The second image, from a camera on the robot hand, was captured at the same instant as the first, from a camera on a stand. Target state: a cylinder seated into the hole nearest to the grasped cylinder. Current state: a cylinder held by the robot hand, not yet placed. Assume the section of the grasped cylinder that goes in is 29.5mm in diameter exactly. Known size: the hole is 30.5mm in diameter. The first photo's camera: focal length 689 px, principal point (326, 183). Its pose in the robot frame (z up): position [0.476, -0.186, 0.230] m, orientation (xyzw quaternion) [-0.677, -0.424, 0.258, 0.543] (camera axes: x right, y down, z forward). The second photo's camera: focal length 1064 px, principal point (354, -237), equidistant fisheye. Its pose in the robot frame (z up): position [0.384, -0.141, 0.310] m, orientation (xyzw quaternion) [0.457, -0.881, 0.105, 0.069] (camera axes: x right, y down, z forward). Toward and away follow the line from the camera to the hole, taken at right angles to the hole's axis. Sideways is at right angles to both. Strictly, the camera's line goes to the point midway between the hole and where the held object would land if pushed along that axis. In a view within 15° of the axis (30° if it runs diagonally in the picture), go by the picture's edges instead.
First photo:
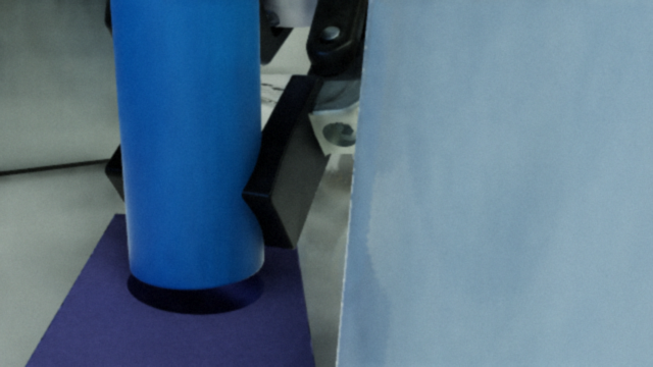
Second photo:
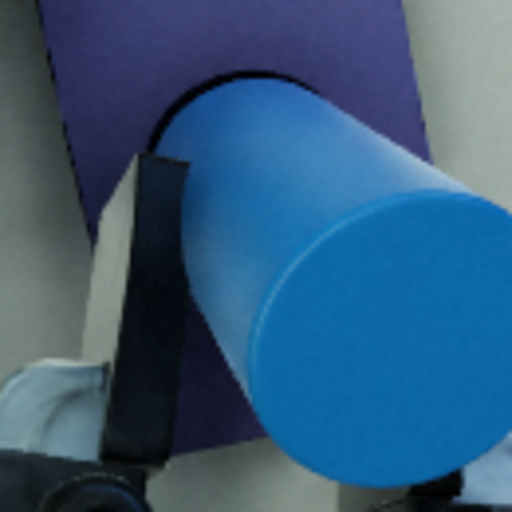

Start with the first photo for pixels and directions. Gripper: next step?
Swing the cylinder's rear end 5° right, pivoting on its leading end. Then push it straight in.
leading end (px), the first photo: (198, 264)
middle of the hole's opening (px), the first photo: (197, 282)
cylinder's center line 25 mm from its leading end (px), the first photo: (193, 155)
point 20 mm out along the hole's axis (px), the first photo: (202, 199)
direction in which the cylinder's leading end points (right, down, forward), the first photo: [-0.01, 0.97, 0.26]
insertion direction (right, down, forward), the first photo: [-0.11, 0.95, 0.28]
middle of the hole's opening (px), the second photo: (251, 174)
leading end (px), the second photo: (255, 181)
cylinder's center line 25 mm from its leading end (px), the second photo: (304, 236)
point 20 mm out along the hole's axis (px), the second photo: (271, 214)
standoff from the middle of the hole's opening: 4.7 mm
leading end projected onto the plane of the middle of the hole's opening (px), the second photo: (250, 172)
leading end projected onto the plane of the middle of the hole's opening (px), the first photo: (196, 283)
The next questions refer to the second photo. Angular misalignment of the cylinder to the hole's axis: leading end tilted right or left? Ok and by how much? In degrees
5° left
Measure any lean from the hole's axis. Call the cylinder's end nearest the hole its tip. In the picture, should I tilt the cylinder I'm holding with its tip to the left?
No
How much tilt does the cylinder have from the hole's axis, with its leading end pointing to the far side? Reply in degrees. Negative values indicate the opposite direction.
-3
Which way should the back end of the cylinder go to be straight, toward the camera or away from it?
Toward the camera, by 3°.
